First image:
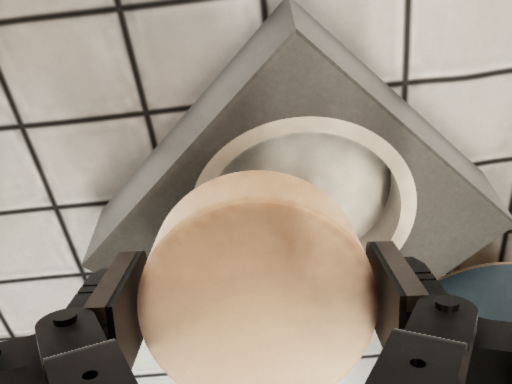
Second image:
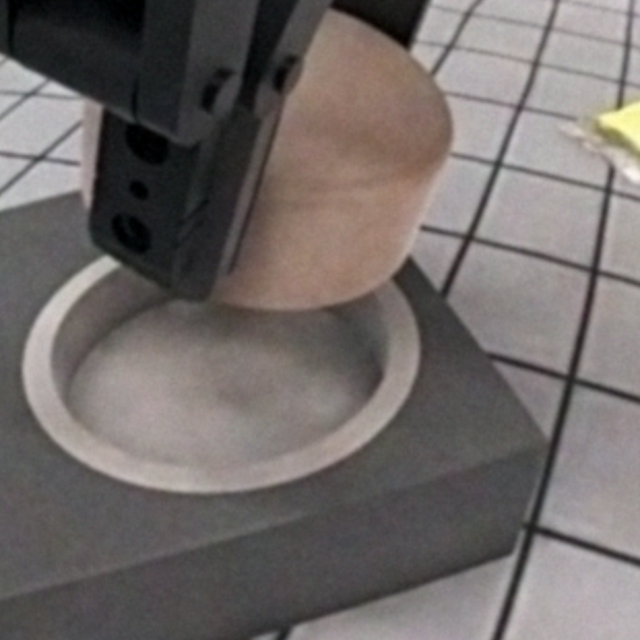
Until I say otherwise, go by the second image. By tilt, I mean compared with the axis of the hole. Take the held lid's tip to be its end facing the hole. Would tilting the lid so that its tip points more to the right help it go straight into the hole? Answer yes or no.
yes

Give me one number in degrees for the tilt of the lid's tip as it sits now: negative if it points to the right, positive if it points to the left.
+13°

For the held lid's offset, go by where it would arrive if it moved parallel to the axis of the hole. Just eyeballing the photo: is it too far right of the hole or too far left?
It's too far right.

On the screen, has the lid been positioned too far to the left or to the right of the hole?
It has been positioned too far to the right.

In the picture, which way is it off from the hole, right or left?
right

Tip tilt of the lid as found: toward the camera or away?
As found, the tip is tilted 9° away from the camera.

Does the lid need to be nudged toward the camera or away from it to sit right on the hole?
Toward it

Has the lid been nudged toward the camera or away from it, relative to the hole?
Away from it
